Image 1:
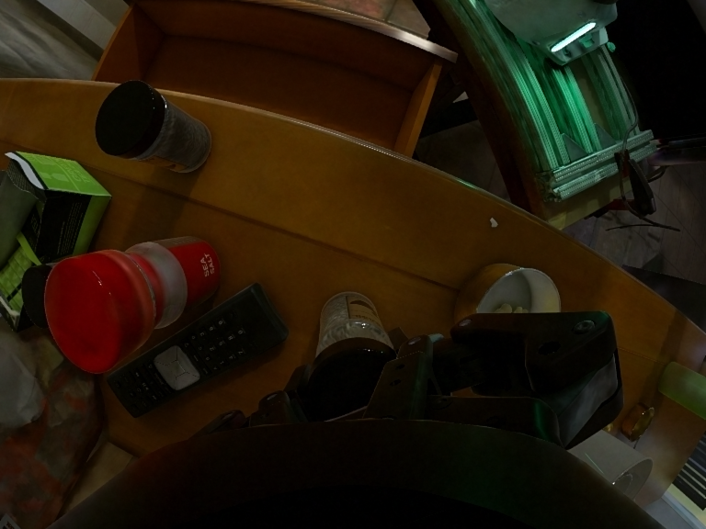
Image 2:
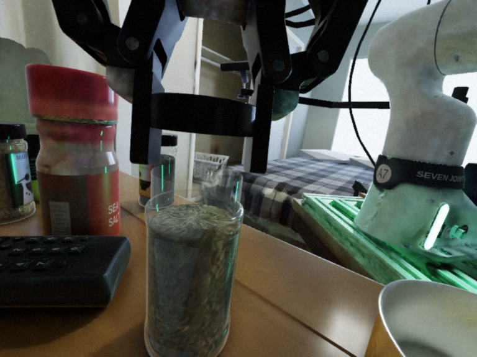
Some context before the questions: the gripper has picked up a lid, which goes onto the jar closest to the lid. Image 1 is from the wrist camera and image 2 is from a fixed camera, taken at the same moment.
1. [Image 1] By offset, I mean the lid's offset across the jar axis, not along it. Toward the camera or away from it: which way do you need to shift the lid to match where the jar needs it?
Away

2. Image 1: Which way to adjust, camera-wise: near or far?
Far.

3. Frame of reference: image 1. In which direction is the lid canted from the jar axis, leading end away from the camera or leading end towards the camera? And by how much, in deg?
away, 1°

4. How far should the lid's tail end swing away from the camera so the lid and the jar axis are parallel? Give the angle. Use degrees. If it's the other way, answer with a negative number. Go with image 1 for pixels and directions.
1
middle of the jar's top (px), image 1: (355,359)
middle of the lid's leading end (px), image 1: (357,381)
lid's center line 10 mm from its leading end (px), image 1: (359,393)
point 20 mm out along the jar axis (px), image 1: (358,377)
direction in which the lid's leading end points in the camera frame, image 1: [-0.05, -0.14, 0.99]
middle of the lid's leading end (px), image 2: (203,132)
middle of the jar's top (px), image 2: (196,202)
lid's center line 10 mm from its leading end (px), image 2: (205,108)
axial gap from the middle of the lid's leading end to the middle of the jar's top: 0.0321 m
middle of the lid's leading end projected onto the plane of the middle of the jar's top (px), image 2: (199,199)
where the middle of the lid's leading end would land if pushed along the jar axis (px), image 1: (353,352)
